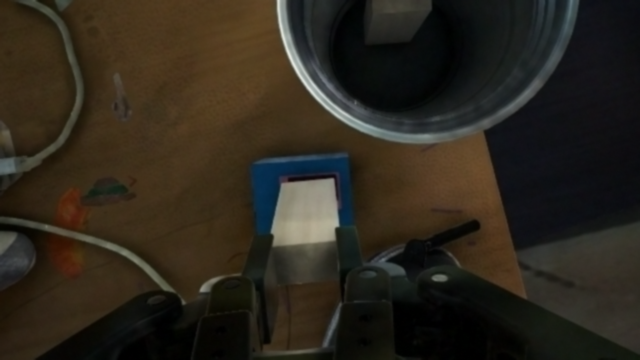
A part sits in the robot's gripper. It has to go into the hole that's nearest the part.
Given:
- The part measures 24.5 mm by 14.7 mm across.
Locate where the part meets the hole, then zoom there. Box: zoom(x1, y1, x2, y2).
zoom(240, 160, 370, 290)
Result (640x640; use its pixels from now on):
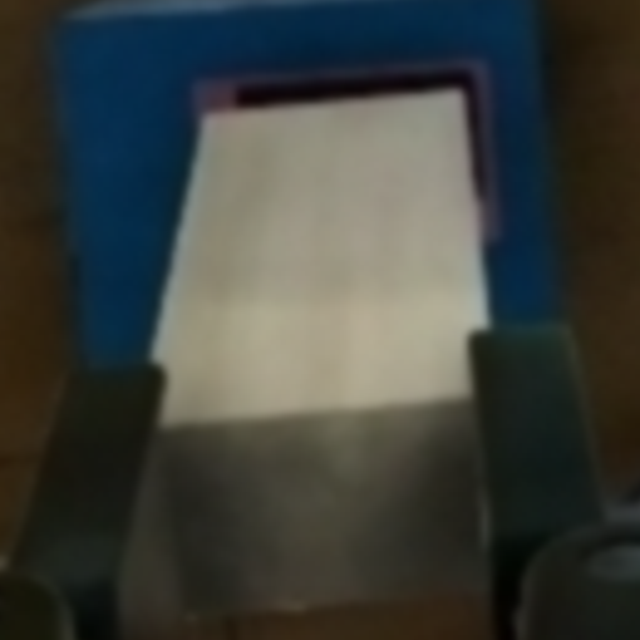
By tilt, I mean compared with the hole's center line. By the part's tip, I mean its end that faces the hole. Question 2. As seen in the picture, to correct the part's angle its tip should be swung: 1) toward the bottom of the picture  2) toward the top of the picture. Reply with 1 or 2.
1
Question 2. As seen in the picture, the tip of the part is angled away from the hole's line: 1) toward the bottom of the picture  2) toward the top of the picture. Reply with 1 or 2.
2
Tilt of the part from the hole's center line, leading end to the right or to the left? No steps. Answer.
left
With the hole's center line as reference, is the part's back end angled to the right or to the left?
right
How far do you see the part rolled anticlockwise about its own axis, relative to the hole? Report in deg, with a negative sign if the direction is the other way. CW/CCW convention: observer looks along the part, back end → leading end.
1
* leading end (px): [341, 174]
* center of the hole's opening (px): [346, 161]
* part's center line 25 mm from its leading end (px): [337, 263]
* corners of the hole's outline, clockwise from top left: [206, 88], [473, 68], [485, 234], [220, 253]
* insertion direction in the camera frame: [0.04, -0.10, 0.99]
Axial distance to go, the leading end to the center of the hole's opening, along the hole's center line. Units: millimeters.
Unclear from nearly end-on: about 0 to 21 mm. A side view would settle it.
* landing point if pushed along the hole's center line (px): [346, 163]
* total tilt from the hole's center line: 11°
